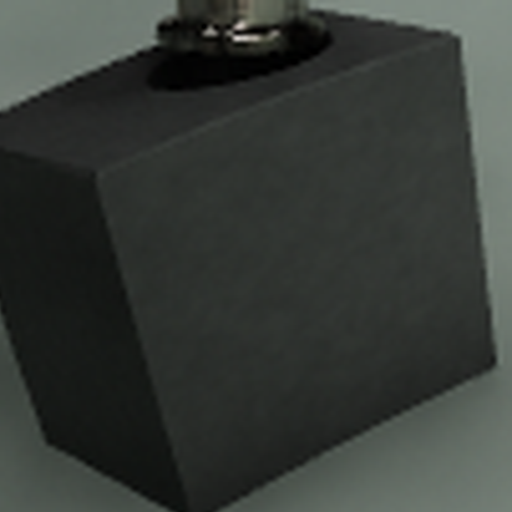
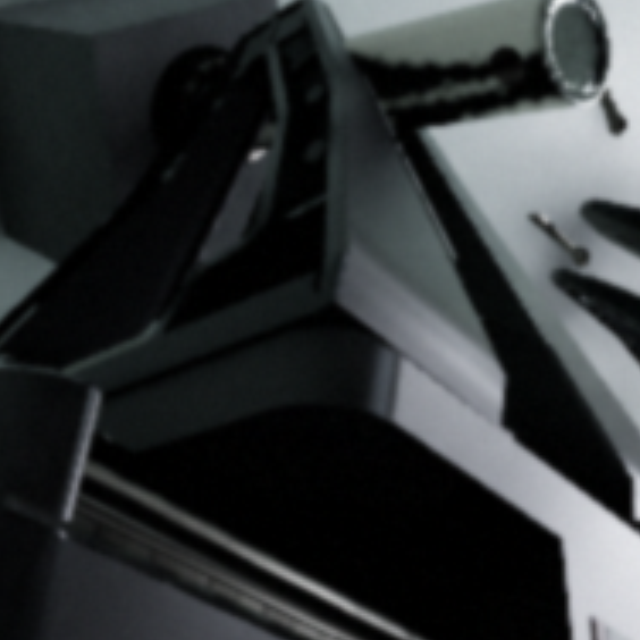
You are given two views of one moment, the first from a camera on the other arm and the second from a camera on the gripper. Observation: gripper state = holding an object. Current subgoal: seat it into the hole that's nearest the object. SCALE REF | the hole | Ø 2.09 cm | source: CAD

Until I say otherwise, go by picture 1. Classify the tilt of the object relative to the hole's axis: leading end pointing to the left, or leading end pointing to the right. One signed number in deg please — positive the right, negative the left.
-15
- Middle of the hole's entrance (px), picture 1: (238, 57)
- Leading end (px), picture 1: (237, 41)
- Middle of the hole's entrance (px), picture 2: (203, 108)
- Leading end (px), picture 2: (224, 113)
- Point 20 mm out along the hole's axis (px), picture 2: (284, 127)
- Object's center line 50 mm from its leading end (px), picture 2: (477, 62)
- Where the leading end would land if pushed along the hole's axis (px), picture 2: (214, 111)
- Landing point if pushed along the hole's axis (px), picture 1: (241, 62)
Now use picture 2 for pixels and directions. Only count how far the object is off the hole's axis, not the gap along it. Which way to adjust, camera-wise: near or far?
Near.
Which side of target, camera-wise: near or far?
Far.
